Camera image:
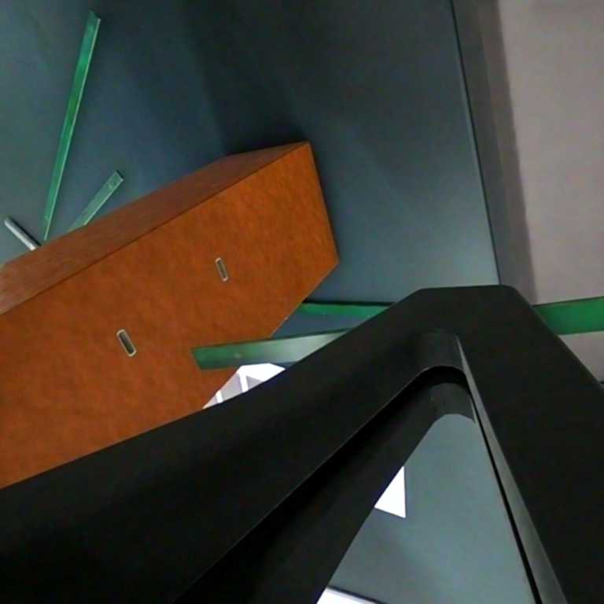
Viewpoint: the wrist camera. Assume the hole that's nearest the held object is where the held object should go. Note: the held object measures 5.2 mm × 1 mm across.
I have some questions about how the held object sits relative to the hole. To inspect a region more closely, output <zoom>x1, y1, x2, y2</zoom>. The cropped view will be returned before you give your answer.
<zoom>50, 210, 370, 530</zoom>
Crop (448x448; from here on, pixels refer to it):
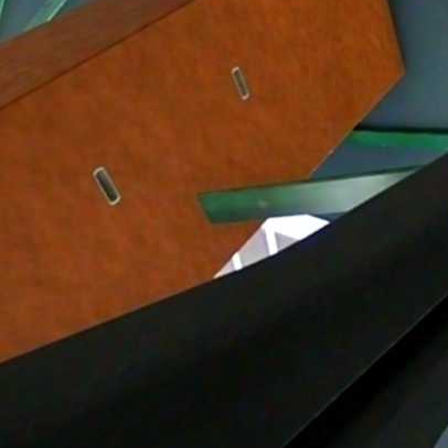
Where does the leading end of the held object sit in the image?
[205, 208]
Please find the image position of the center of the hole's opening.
[107, 186]
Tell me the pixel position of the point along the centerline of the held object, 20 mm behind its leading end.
[337, 194]
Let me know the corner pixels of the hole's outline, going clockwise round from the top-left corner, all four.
[94, 174], [102, 168], [119, 197], [111, 203]
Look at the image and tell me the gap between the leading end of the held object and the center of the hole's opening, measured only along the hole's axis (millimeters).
22.6 mm
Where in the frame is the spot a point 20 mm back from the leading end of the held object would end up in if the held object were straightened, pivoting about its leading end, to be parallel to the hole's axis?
[323, 230]
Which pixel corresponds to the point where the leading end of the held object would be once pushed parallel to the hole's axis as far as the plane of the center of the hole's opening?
[105, 190]
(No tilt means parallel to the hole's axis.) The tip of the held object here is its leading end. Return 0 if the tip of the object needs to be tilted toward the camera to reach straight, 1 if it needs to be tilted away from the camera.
1
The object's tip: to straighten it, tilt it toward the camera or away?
Away, by 7°.
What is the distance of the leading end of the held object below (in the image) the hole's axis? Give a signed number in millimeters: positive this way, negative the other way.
+0.7
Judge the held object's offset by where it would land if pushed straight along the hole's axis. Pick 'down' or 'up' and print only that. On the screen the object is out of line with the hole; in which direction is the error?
down
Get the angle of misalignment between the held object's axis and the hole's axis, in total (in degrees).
15 degrees
